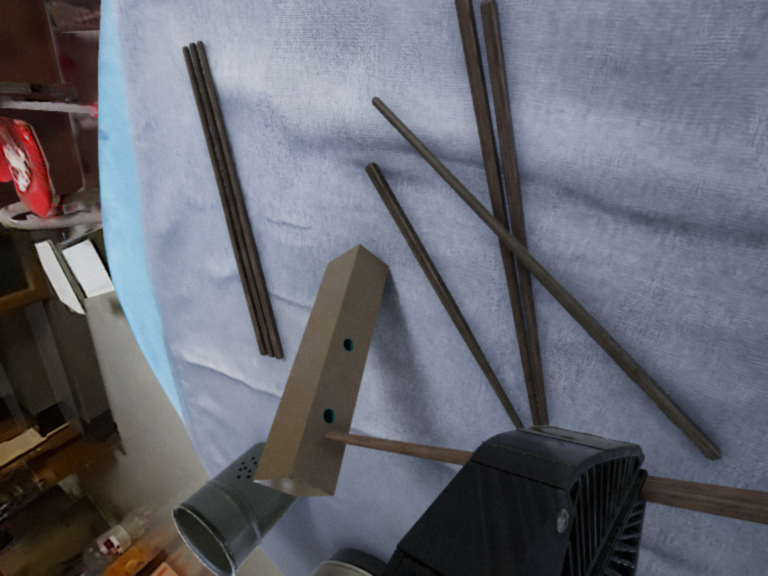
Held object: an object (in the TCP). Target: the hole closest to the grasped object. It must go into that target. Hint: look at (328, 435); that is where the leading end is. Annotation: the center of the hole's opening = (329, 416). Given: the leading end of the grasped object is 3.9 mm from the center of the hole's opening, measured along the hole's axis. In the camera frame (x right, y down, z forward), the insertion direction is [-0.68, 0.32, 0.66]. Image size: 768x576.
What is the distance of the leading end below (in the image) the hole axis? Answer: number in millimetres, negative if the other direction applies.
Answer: 8.9
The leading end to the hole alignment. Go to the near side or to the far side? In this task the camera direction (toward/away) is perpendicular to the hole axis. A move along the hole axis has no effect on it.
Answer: far side
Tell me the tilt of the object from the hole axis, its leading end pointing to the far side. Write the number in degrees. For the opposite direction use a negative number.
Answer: -5
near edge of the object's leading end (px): (324, 436)
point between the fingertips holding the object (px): (604, 469)
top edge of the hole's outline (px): (328, 408)
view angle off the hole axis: 37°
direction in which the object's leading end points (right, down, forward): [-0.77, 0.10, 0.63]
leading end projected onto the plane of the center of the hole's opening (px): (323, 436)
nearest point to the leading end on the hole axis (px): (334, 414)
